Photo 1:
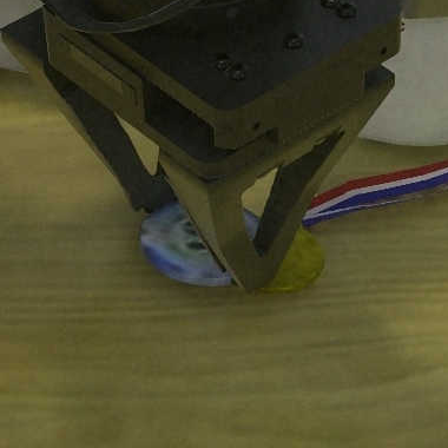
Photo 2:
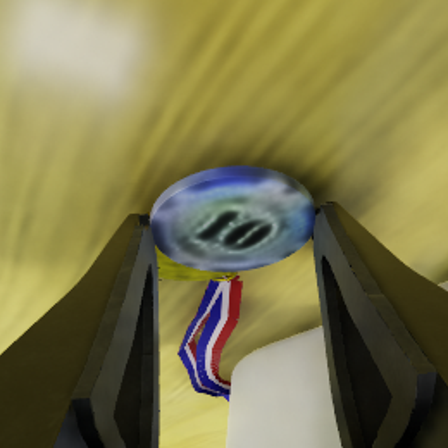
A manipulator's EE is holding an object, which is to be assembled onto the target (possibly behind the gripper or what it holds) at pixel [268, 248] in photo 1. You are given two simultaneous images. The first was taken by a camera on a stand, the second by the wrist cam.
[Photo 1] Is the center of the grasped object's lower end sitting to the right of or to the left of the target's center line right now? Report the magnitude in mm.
left, 19 mm
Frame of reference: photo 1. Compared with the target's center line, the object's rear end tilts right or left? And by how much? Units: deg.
left, 1 deg
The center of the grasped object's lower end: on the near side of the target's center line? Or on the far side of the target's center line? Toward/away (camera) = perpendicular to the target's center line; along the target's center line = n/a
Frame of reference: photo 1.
near side
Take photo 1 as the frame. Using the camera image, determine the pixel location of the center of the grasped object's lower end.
[205, 245]
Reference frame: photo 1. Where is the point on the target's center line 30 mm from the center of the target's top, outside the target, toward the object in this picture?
[280, 168]
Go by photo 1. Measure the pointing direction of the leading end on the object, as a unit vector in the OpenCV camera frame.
[-0.13, 0.81, 0.57]
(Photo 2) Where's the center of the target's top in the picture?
[196, 252]
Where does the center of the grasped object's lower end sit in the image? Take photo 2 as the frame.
[233, 219]
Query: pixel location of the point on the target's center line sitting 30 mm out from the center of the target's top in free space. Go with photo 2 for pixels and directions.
[198, 358]
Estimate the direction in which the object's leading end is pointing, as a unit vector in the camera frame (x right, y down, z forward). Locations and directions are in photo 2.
[-0.08, -0.85, 0.52]
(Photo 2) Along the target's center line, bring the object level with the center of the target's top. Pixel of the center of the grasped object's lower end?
[232, 215]
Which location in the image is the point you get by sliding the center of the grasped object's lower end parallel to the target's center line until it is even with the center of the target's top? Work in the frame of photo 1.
[205, 248]
